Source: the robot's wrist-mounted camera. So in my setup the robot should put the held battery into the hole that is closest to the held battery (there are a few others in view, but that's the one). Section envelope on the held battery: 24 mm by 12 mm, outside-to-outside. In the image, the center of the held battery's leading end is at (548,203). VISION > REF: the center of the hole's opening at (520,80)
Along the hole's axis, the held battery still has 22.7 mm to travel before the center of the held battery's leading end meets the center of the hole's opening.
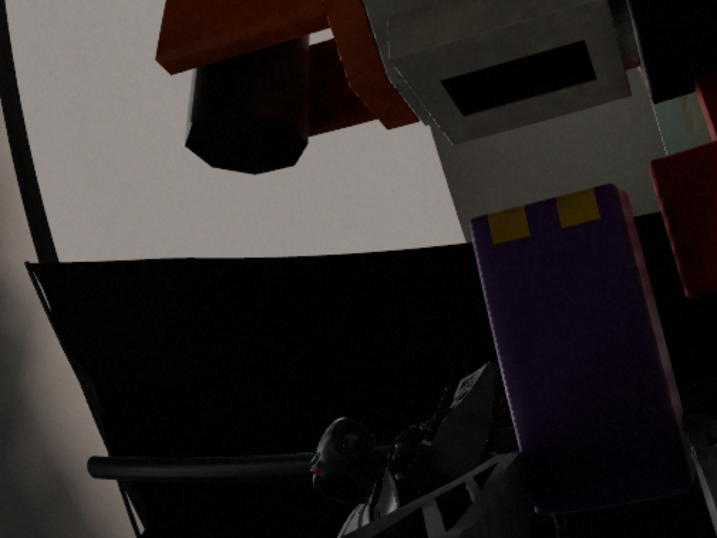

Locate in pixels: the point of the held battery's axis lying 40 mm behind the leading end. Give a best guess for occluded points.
(606,444)
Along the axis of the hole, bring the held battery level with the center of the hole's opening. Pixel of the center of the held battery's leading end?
(524,86)
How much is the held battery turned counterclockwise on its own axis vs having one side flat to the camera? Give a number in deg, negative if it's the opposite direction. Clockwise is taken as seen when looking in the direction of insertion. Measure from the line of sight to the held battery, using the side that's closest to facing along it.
13
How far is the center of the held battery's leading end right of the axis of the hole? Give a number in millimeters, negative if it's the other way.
0.4
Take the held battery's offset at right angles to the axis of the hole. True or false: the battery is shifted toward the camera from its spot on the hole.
False
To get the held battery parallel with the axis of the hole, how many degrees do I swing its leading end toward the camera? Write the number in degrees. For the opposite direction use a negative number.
-15
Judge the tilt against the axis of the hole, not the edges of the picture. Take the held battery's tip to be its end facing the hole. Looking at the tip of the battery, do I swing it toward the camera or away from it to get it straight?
Away
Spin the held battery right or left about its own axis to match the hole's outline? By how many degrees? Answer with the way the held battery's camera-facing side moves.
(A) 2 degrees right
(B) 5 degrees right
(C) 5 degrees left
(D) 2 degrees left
B
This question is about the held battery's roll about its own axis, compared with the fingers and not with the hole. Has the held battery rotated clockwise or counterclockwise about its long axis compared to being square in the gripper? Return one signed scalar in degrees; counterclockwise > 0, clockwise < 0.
5
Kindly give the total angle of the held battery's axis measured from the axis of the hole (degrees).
15 degrees
